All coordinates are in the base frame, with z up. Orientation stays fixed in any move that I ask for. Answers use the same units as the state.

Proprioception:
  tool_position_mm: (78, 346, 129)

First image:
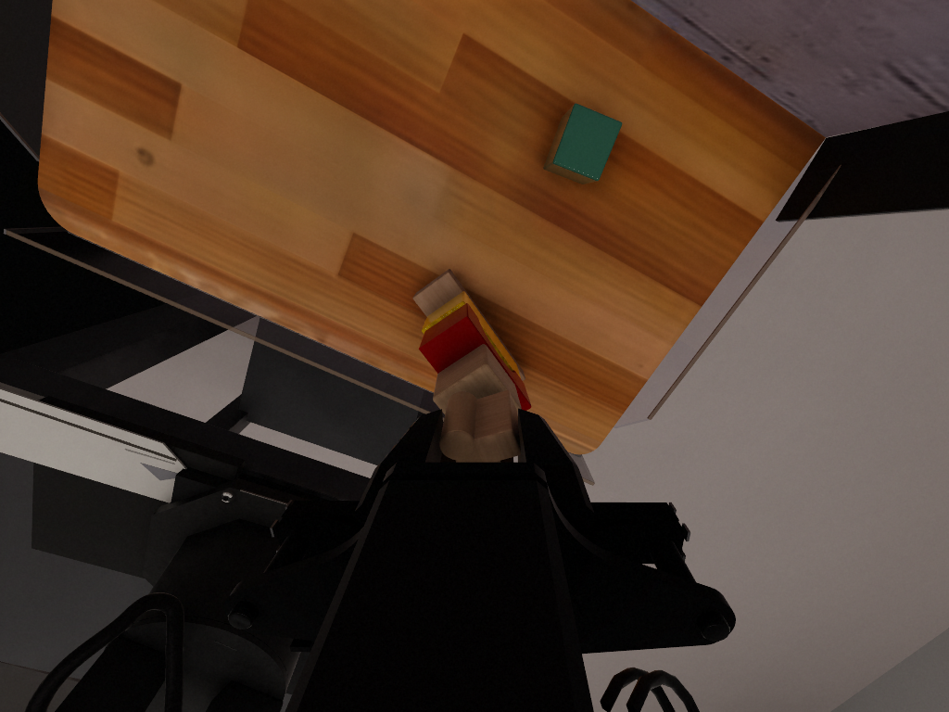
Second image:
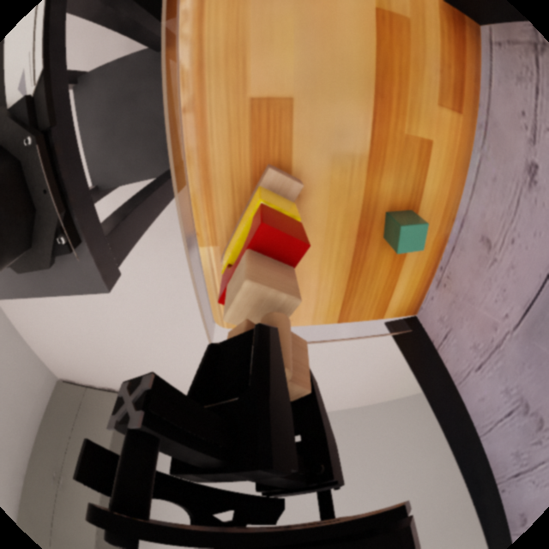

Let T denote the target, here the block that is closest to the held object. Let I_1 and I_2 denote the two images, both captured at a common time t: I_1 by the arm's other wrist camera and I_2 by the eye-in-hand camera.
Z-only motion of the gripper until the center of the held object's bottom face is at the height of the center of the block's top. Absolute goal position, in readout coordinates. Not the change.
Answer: (78, 346, 114)
